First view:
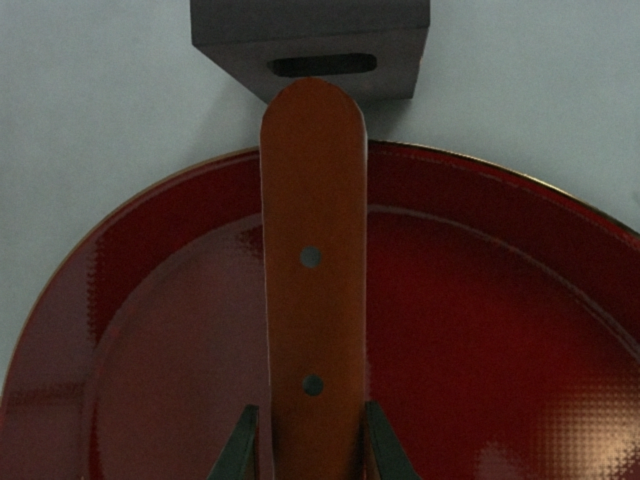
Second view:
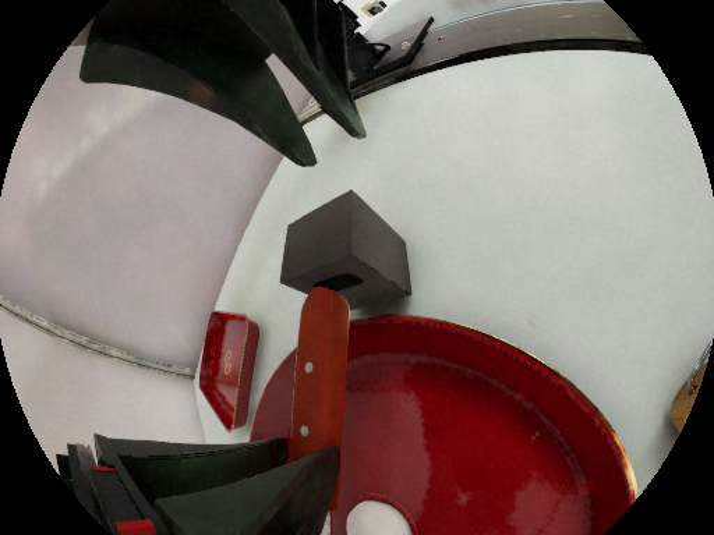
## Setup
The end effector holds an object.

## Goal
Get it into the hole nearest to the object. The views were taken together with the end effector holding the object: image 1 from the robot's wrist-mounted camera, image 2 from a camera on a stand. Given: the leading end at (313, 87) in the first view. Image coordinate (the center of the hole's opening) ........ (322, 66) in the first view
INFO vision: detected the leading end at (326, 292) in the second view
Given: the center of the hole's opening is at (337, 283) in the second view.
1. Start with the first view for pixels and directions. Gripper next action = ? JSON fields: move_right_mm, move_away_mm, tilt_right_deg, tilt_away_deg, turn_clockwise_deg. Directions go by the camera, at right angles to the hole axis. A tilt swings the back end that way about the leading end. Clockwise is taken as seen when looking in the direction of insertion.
{"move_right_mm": 2.6, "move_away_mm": 7.7, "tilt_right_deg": 0, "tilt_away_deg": 5, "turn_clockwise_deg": 0}
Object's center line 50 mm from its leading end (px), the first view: (316, 284)
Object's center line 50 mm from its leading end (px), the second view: (318, 384)
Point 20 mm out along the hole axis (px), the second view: (337, 316)
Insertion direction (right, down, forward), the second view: [-0.02, -0.89, 0.46]
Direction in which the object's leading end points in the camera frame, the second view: [0.03, -0.85, 0.53]
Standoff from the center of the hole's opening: 0.8 cm
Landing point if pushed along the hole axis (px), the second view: (326, 279)
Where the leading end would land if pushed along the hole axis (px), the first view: (312, 57)

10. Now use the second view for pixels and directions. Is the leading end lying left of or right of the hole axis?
Left

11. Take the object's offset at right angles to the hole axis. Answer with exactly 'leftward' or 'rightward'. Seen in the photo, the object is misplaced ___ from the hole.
leftward

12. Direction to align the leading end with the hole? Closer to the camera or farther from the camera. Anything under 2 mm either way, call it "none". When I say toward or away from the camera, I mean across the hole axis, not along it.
Farther

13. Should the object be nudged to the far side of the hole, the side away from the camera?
Yes
